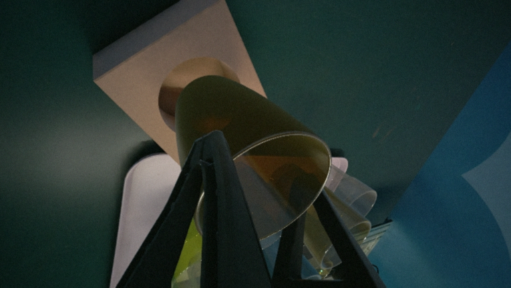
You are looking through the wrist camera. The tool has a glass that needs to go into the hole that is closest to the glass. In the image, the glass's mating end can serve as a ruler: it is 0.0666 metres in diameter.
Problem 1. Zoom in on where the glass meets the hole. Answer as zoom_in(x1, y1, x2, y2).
zoom_in(60, 0, 330, 270)
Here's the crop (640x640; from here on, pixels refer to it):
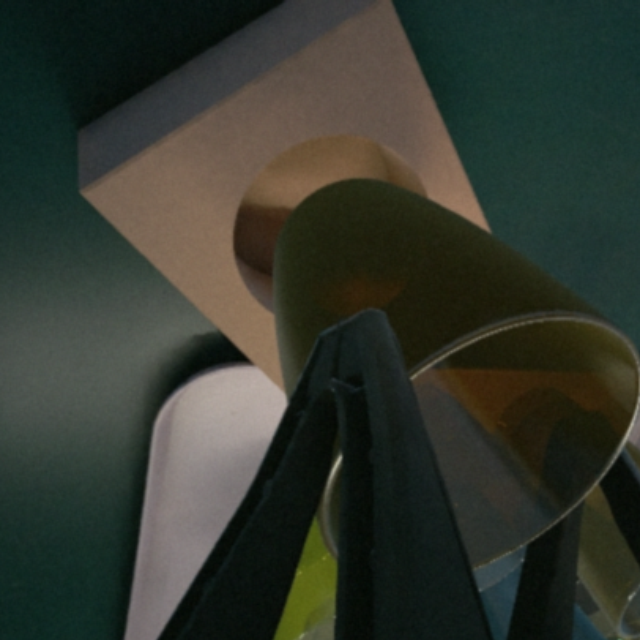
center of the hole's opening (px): (340, 239)
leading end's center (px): (354, 252)
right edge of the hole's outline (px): (431, 219)
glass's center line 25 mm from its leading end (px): (380, 290)
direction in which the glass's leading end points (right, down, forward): [-0.44, -0.56, 0.70]
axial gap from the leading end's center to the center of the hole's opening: 6.7 mm
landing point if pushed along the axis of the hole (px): (347, 244)
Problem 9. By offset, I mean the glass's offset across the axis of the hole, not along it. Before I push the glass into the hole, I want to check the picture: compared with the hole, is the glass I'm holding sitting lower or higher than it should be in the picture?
lower
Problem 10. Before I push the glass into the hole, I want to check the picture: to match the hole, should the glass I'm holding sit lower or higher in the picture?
higher
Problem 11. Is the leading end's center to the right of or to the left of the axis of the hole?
right
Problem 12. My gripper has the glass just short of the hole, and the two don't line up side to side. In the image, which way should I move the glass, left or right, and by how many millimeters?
Left, 2.2 mm
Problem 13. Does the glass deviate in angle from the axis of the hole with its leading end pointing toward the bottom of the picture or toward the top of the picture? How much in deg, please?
up, 3°
